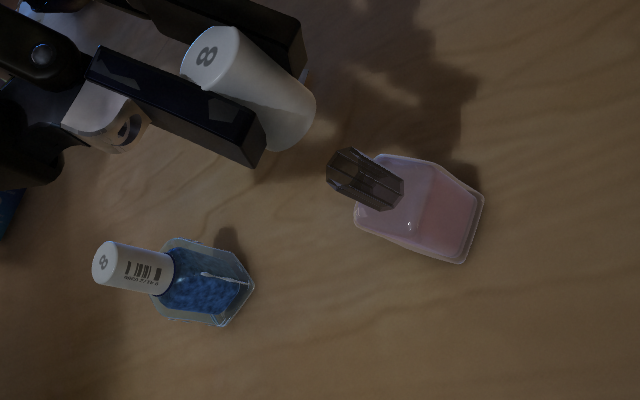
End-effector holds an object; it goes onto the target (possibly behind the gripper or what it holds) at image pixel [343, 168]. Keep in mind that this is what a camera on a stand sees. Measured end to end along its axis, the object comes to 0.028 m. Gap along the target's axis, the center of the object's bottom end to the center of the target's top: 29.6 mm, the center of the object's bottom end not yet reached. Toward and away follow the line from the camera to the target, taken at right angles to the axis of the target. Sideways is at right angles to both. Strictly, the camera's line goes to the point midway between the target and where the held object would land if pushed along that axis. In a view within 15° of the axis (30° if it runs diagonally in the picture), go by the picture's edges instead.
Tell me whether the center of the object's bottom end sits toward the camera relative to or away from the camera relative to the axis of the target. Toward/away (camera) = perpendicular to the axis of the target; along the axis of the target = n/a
Toward
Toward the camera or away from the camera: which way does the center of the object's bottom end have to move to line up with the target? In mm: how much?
2.1 mm away
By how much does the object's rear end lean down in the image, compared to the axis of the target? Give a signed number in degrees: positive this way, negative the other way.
-6.4
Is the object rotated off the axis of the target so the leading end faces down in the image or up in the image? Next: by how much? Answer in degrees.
6.4° down
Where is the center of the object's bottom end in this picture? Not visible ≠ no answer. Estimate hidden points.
(286,119)
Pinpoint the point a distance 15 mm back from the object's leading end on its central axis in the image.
(246,87)
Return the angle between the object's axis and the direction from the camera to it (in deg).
50.5
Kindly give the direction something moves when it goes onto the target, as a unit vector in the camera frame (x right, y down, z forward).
[0.61, 0.27, 0.74]
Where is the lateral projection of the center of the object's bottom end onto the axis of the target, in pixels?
(274,131)
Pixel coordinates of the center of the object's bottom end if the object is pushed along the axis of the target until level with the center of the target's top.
(355,158)
